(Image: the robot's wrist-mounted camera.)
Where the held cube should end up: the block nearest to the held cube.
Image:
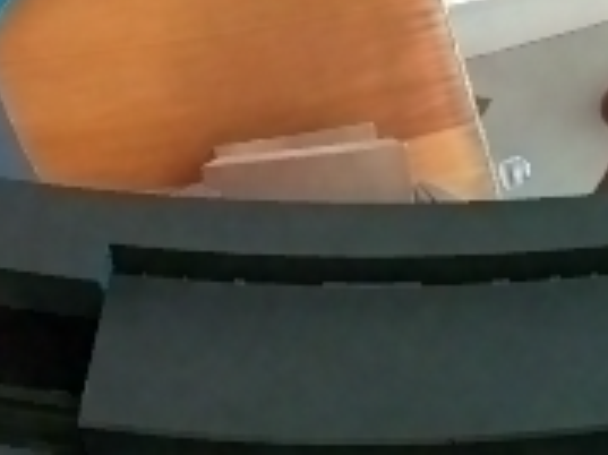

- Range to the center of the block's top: 18.6 cm
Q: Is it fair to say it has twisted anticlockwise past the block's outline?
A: No
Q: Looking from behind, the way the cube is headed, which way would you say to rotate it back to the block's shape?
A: Counterclockwise.
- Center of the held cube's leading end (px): (317, 228)
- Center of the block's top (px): (309, 210)
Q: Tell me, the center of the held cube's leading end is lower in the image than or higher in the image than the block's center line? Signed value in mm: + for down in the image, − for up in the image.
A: 3.8
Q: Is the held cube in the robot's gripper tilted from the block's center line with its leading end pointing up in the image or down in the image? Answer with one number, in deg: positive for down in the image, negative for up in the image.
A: -9
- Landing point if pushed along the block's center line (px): (307, 230)
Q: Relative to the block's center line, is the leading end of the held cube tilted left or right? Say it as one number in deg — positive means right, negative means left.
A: 13
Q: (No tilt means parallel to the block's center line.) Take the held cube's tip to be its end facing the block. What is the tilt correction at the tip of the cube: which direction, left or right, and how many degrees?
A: Left, 13°
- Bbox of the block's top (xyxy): [210, 120, 407, 302]
